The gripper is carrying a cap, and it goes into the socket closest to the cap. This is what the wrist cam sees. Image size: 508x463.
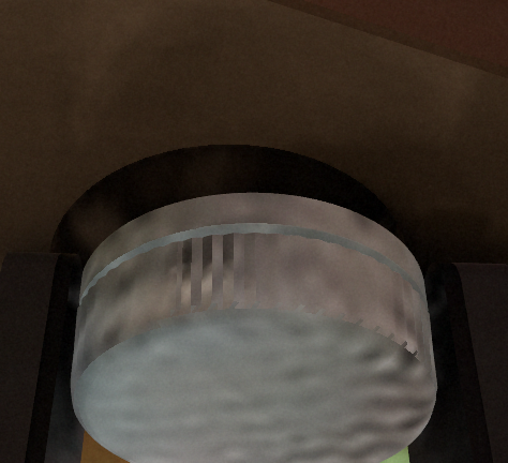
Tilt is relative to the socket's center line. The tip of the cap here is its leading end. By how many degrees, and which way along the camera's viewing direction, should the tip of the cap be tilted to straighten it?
6° away from the camera
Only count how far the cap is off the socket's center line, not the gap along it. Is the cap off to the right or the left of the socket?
It's off to the right.
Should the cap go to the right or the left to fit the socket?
It should go to the left.
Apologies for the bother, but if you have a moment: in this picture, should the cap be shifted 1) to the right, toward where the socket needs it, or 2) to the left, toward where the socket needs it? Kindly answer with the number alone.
2
